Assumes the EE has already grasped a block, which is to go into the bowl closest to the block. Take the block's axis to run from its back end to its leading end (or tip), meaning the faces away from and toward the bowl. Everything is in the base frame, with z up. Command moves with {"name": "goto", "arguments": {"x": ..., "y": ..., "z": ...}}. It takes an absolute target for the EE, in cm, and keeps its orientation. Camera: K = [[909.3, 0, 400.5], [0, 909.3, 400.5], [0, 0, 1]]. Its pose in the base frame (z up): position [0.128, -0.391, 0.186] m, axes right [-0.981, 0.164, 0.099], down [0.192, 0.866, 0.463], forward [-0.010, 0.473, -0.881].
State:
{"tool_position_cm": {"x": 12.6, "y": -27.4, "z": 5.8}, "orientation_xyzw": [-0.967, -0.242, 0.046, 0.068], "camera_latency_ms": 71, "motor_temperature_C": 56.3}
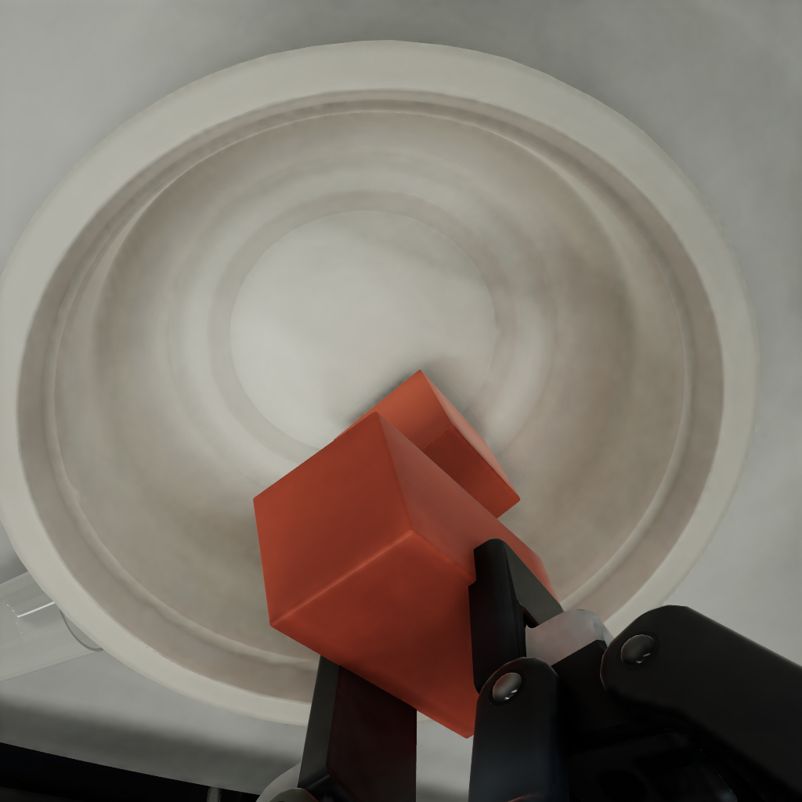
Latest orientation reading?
[-0.967, -0.242, 0.046, 0.068]
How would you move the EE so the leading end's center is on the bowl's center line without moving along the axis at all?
{"name": "goto", "arguments": {"x": 12.8, "y": -28.7, "z": 5.8}}
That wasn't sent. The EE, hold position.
{"name": "goto", "arguments": {"x": 12.6, "y": -27.4, "z": 5.8}}
